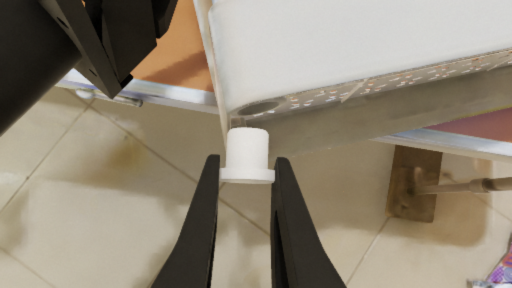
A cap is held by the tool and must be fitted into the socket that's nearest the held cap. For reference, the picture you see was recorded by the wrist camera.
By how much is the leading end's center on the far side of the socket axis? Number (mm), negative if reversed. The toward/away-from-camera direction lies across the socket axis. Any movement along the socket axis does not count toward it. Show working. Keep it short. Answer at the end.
Leading end at (248, 131), socket at (258, 108)
Gap along the axis ≈ 6.5 mm
Pushed straight in, it lands at (243, 111)
Its miss has a component of 0.3 px toward the camera
Scale that way ≈ 0.66 px/mm
Offset = 0.3 / 0.66 = 0.5 mm
Answer: -0.5
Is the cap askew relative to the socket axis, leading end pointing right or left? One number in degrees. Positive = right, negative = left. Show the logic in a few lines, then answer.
Leading end at (248, 131)
10 mm back along its center line: (246, 162)
If it were straight, that would be at (255, 161)
The difference has a component of 8.2 px left
At about 3.2 px/mm, that's 8.2 / 3.2 = 2.6 mm
Its tail end leans asin(2.6 / 10) = 15° that way, so its leading end points right
Answer: 15
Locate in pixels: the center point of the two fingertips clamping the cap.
(247, 163)
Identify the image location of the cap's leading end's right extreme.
(268, 131)
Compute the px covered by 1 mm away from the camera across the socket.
0.7
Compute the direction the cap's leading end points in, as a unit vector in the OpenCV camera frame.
[0.04, -0.99, 0.15]
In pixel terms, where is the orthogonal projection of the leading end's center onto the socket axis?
(262, 128)
